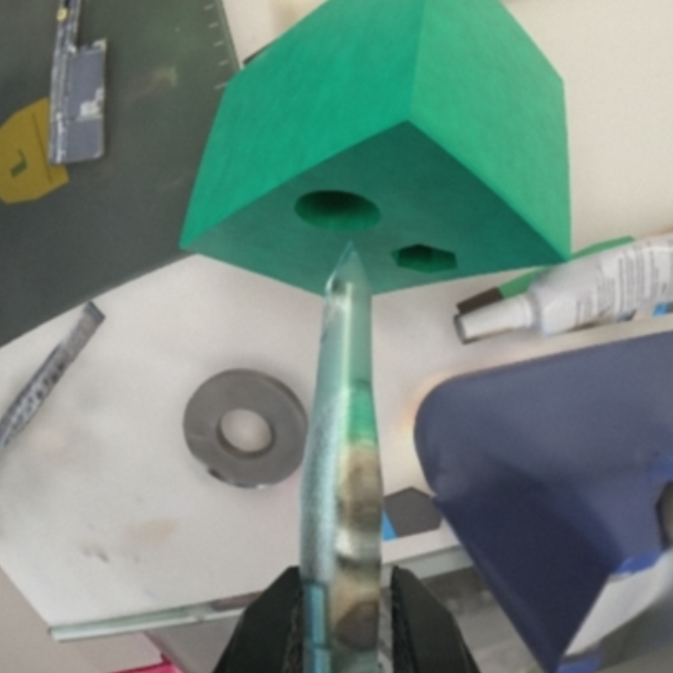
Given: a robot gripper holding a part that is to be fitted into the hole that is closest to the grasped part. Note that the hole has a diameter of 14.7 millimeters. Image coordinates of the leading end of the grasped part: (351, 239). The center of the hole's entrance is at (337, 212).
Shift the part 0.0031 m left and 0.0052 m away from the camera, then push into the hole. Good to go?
Not yet. That move goes the wrong way. Tilt the part's tail end 4.7° left and 5.9° toward the camera, pivoting on its leading end. Move the part 0.0031 m left and 0.0052 m toward the camera. Then push it straight in.
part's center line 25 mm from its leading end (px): (344, 377)
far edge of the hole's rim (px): (335, 230)
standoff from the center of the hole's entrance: 0.0025 m
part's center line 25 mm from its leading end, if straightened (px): (333, 374)
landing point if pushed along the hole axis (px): (352, 227)
